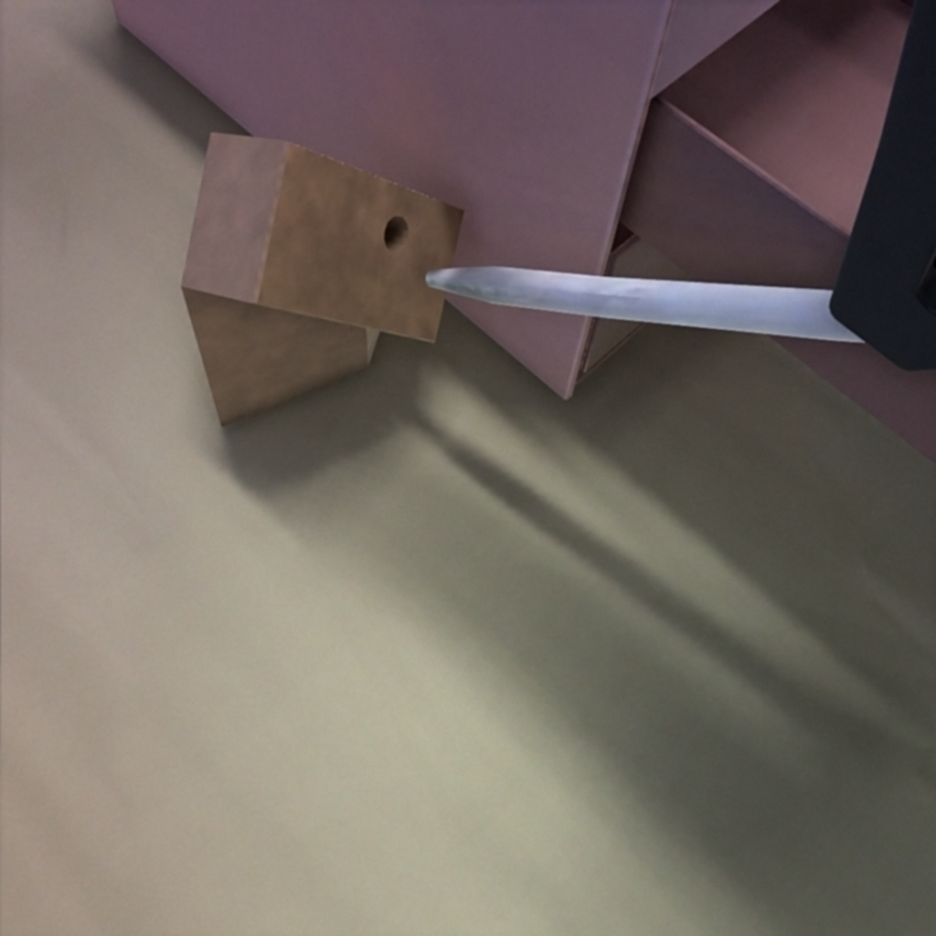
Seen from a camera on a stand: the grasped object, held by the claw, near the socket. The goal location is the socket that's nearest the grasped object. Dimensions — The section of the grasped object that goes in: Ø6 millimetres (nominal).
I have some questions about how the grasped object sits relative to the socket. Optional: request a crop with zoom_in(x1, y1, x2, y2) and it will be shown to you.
zoom_in(280, 120, 530, 370)
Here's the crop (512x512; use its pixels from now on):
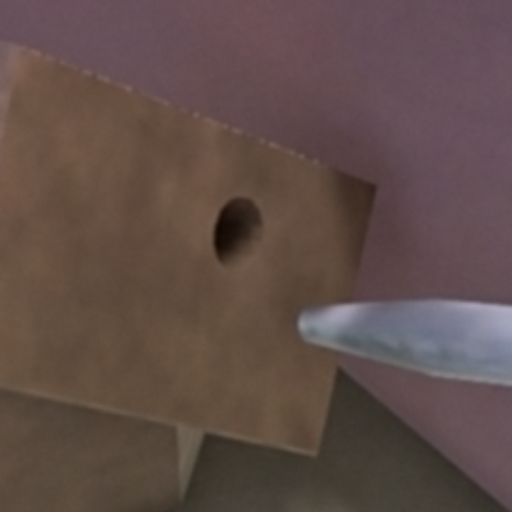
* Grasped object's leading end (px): [310, 324]
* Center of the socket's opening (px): [238, 234]
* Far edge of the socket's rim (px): [262, 238]
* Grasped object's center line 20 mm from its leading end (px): [478, 339]
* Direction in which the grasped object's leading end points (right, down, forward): [-0.75, -0.17, 0.64]
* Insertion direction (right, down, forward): [-0.78, -0.25, 0.58]
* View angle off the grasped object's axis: 47°
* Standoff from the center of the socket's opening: 6.6 mm
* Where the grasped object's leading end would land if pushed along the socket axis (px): [256, 314]
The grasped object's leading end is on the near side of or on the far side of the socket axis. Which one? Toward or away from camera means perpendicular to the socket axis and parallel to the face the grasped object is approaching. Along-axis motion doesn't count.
Far side
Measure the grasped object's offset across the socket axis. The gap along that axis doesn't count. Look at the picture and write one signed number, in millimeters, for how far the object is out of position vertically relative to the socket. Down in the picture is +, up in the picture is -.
+6.9 mm
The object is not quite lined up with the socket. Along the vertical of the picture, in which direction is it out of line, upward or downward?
Downward
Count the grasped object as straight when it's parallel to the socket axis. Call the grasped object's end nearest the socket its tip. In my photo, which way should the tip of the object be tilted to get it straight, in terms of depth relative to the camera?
Toward the camera
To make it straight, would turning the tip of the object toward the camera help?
Yes
